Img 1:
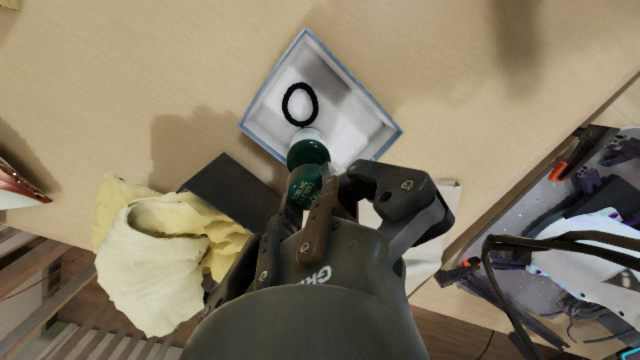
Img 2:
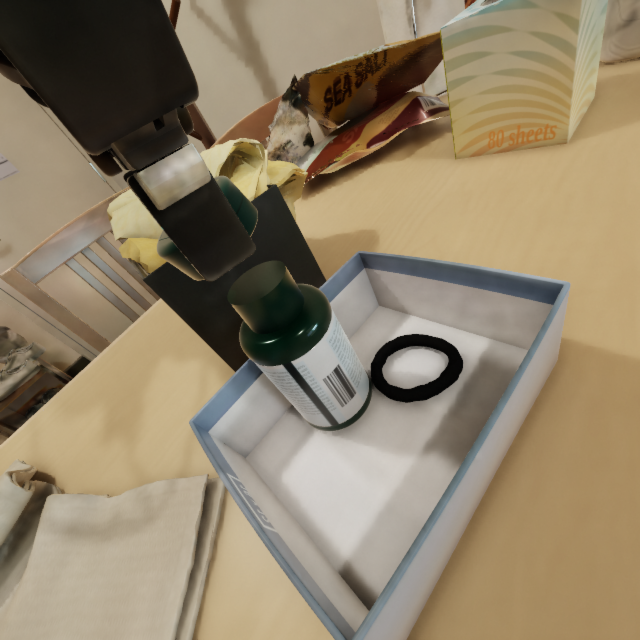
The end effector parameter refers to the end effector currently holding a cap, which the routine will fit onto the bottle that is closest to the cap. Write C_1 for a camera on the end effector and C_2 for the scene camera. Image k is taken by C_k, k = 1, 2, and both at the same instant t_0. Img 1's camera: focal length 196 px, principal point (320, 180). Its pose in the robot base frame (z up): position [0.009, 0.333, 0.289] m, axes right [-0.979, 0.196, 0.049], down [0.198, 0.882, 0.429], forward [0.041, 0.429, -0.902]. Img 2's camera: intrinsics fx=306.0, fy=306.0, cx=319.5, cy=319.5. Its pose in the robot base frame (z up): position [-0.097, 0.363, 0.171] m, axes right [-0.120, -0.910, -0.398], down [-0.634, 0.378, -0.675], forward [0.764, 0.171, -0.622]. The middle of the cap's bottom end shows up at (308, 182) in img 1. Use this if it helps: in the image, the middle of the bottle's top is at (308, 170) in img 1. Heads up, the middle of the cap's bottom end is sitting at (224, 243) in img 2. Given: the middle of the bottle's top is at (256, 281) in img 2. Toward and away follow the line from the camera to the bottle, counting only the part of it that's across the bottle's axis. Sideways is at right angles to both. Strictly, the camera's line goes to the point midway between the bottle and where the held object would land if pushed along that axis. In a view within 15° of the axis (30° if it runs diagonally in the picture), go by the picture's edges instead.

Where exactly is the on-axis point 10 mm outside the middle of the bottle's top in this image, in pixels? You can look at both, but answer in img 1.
(308, 174)

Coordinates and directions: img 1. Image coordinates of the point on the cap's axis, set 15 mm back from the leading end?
(311, 192)

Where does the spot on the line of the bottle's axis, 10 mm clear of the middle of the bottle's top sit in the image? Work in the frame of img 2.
(244, 264)

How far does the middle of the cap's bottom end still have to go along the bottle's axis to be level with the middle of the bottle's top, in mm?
22.4 mm

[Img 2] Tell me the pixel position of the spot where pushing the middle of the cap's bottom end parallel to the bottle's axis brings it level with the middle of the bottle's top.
(252, 282)

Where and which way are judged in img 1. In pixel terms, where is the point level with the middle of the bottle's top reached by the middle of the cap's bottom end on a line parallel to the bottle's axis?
(308, 172)

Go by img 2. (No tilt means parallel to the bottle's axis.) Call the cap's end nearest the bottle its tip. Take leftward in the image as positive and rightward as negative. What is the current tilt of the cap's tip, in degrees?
-14°

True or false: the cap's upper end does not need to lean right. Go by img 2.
false

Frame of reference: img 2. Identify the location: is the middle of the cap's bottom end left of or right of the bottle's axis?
left

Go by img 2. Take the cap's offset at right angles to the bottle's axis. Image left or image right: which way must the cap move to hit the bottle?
Image right

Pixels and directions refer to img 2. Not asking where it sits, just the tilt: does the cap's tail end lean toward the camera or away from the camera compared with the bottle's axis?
toward

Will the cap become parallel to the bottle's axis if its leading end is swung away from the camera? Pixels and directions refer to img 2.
no
